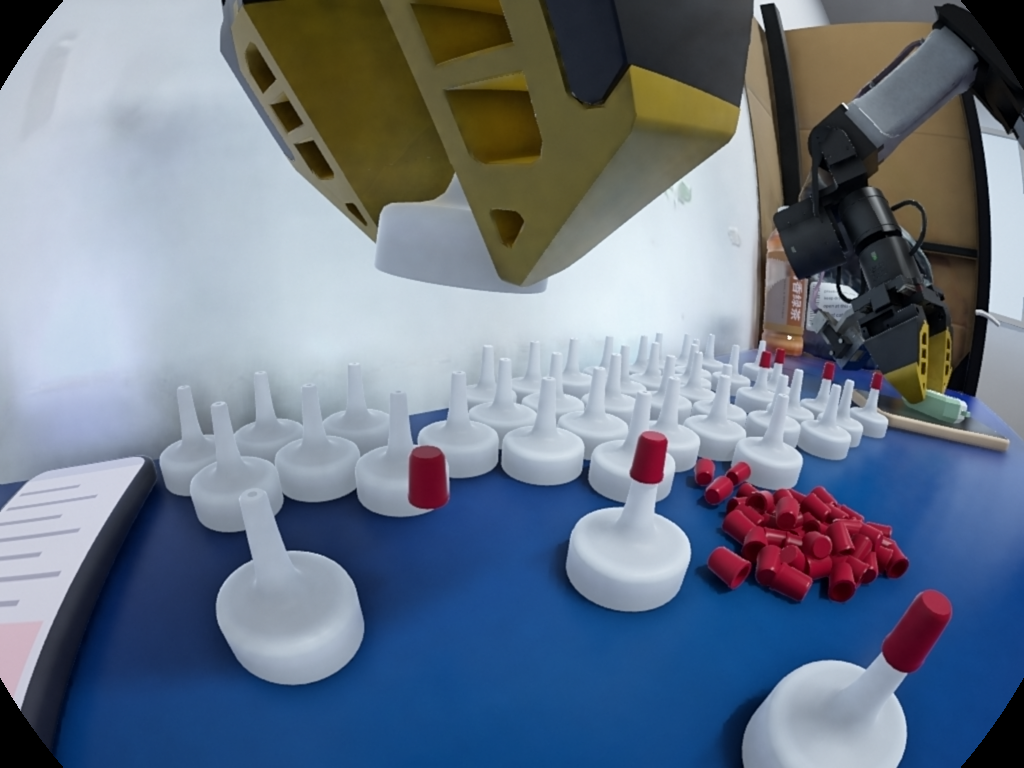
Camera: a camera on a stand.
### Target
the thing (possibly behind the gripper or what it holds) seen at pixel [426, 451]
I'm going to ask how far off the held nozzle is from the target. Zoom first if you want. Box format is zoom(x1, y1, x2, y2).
zoom(300, 160, 670, 530)
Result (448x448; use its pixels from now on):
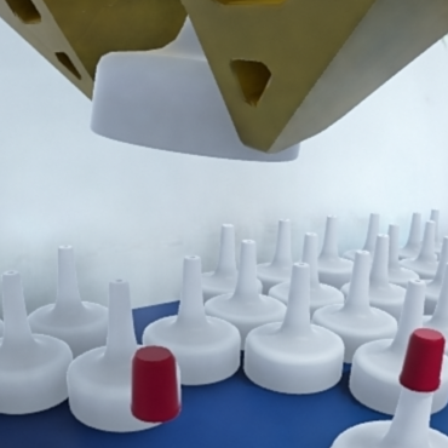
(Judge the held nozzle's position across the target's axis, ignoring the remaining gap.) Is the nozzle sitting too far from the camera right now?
Yes
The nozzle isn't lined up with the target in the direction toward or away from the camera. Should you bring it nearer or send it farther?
Nearer
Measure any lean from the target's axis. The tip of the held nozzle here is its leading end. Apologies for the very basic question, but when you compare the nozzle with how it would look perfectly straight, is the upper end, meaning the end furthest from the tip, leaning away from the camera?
No
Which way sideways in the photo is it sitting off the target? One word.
right
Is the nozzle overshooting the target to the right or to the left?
right
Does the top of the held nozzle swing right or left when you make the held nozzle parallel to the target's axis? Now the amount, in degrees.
Left, 6°
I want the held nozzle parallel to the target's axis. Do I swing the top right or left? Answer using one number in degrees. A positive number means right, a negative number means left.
-6
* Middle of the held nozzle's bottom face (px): (194, 138)
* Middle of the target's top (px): (153, 353)
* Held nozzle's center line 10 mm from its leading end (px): (204, 74)
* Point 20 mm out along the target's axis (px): (151, 227)
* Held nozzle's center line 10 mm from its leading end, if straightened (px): (197, 74)
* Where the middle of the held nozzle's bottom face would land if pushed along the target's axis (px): (190, 339)
